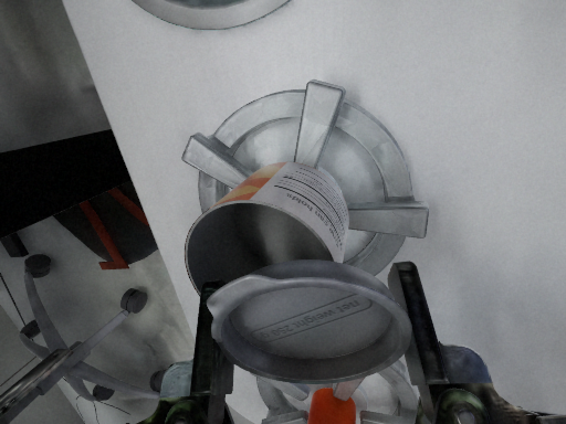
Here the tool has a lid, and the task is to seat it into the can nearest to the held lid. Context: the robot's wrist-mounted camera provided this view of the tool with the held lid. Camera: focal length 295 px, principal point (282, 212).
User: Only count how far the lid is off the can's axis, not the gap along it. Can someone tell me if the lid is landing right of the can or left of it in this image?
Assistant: It's landing right of it.
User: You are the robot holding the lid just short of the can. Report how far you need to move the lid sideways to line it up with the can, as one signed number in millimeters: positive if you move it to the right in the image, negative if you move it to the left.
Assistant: -24 mm
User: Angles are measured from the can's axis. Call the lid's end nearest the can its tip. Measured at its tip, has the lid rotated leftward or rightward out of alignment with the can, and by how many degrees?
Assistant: Leftward, 16.1°
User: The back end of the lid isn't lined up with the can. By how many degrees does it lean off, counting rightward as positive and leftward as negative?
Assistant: +16.1°
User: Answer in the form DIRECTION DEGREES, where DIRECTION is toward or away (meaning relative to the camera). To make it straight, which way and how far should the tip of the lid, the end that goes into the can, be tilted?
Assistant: away 9.8
